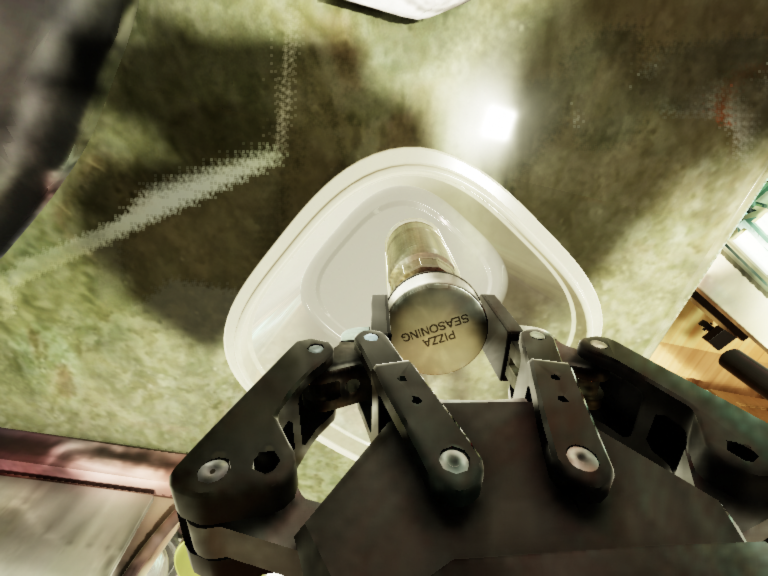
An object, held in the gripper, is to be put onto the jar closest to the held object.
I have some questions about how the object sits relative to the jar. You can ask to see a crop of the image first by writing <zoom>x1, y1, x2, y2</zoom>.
<zoom>330, 170, 530, 370</zoom>
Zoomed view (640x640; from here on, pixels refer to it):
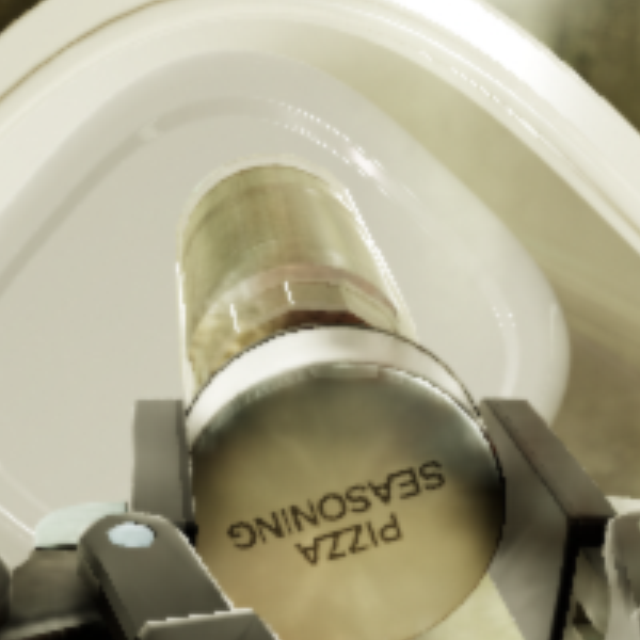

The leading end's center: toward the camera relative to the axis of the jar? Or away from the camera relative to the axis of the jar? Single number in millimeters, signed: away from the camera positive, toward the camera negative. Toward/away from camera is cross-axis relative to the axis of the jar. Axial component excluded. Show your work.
Leading end at (328, 470), jar at (309, 407)
Gap along the axis ≈ 24.5 mm
Pushed straight on, it lands at (308, 394)
Its miss has a component of 13.5 px toward the camera
Scale that way ≈ 5.48 px/mm
Offset = 13.5 / 5.48 = 2.5 mm
So: -2.5

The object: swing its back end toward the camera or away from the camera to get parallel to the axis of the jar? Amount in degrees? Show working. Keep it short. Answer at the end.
Leading end at (328, 470)
10 mm back along its center line: (336, 501)
If it were straight, that would be at (338, 508)
The difference has a component of 6.4 px toward the camera
At about 6.31 px/mm, that's 6.4 / 6.31 = 1.0 mm
Its back end leans asin(1.0 / 10) = 6° that way, so its leading end points away from the camera
So: Away, 6 degrees

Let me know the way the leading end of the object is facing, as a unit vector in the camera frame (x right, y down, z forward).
[0.02, -0.34, 0.94]

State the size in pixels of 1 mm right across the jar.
6.2

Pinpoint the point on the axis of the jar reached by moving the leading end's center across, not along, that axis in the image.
(329, 485)

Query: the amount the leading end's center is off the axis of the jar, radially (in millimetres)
2.5 mm
